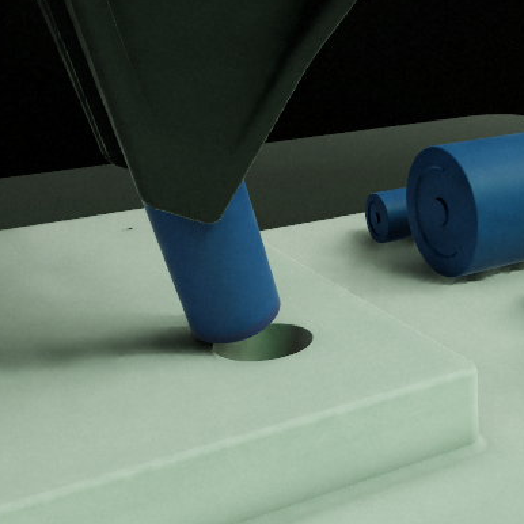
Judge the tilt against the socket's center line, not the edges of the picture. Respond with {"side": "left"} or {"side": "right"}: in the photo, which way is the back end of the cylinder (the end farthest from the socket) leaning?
{"side": "left"}
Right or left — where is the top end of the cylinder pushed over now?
It is pushed over to the left.
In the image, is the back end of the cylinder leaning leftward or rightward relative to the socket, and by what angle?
Leftward, 10°
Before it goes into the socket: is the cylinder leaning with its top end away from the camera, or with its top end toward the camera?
toward
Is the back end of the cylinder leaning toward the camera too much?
Yes
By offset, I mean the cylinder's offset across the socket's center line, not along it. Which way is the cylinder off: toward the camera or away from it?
Away from the camera, 3.3 mm.
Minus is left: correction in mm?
4.1 mm
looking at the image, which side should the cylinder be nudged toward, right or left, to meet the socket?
right
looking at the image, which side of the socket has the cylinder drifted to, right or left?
left
